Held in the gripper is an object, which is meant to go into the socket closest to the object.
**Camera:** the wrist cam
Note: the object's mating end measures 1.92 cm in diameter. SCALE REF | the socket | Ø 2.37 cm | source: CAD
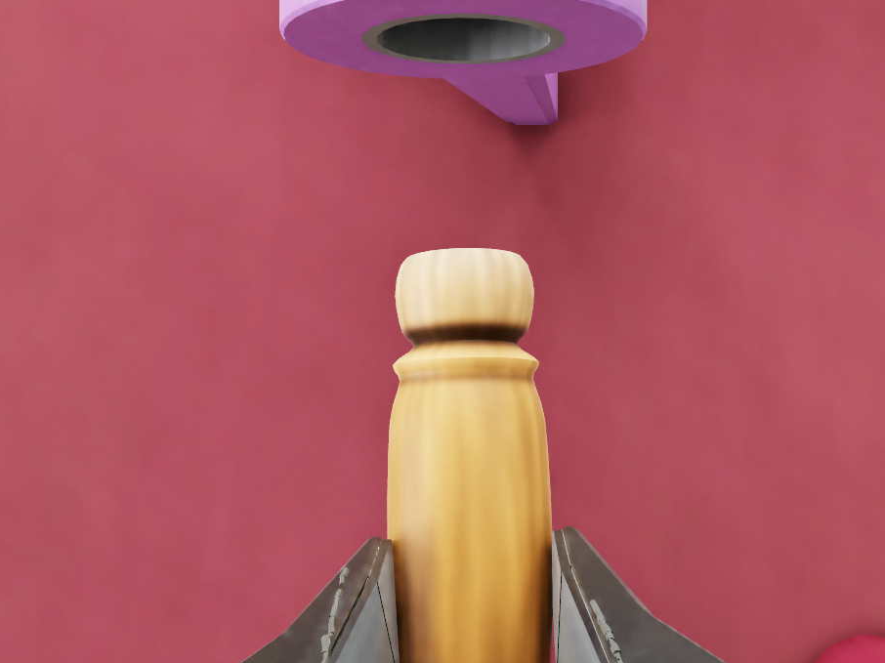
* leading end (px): (463, 256)
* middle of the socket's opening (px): (463, 40)
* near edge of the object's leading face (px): (463, 243)
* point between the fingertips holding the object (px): (468, 522)
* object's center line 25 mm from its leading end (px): (466, 444)
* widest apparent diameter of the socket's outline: 174 px
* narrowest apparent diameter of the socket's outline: 43 px
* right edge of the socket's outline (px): (550, 41)
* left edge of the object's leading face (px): (399, 257)
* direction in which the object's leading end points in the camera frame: [-0.02, -1.00, 0.09]
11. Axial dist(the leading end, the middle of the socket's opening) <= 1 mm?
no
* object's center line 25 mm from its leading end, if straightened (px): (464, 443)
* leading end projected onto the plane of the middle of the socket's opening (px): (463, 29)
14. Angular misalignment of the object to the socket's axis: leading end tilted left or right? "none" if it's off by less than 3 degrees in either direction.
none
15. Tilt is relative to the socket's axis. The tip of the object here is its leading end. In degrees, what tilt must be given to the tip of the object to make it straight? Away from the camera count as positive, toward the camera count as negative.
-7.5°
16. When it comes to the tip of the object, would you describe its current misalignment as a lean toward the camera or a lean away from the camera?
Away
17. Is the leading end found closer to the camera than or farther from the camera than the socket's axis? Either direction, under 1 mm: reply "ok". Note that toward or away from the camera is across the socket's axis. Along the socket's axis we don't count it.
closer
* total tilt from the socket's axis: 7.5 degrees
